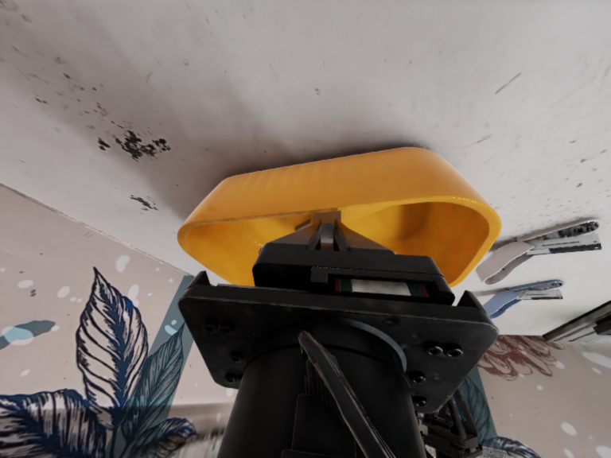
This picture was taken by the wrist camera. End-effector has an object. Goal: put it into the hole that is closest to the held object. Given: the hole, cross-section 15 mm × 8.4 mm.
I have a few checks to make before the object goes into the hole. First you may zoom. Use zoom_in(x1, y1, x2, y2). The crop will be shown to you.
zoom_in(280, 200, 380, 300)
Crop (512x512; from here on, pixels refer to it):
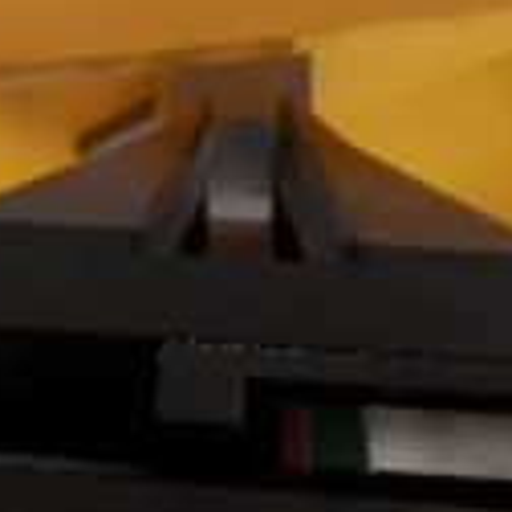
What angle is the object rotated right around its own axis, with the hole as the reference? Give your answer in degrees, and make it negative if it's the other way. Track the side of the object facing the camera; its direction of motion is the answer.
1
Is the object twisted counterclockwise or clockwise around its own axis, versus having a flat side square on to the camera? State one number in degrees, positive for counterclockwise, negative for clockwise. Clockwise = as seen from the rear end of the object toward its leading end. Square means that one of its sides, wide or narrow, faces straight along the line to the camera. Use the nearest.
2
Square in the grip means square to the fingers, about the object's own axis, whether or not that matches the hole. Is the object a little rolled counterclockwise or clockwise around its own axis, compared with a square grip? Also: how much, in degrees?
Counterclockwise, 1°
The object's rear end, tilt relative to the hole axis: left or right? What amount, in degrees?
Right, 1°
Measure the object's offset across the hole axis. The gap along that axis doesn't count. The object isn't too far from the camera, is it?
No, it isn't.
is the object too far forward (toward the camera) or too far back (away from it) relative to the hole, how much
too far forward, 2.9 mm
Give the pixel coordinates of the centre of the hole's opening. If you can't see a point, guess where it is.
[227, 254]
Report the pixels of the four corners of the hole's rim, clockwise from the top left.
[187, 232], [269, 235], [268, 276], [184, 272]
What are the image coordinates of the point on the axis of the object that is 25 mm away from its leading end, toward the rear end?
[246, 110]
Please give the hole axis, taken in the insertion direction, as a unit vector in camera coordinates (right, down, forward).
[0.07, 0.57, 0.82]
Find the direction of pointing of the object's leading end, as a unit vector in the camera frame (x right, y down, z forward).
[0.05, 0.58, 0.82]
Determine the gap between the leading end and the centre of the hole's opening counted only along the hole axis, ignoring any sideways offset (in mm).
21.9 mm
